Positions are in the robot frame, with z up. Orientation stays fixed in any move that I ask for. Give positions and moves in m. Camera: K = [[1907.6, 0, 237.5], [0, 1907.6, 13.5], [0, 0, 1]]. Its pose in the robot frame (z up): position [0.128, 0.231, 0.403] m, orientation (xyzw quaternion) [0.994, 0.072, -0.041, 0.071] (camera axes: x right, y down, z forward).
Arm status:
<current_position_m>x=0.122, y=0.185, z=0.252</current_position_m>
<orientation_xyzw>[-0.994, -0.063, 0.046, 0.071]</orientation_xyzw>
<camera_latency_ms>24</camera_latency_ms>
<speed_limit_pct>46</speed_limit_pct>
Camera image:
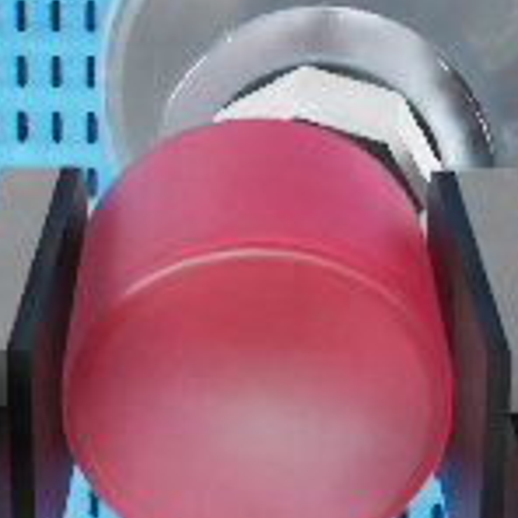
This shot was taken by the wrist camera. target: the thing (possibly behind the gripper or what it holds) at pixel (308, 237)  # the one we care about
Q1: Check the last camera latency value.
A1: 24 ms
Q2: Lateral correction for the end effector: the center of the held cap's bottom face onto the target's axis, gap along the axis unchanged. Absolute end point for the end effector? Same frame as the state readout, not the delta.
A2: x=0.126, y=0.188, z=0.252
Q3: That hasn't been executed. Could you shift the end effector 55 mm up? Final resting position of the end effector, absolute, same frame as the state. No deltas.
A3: x=0.122, y=0.185, z=0.307
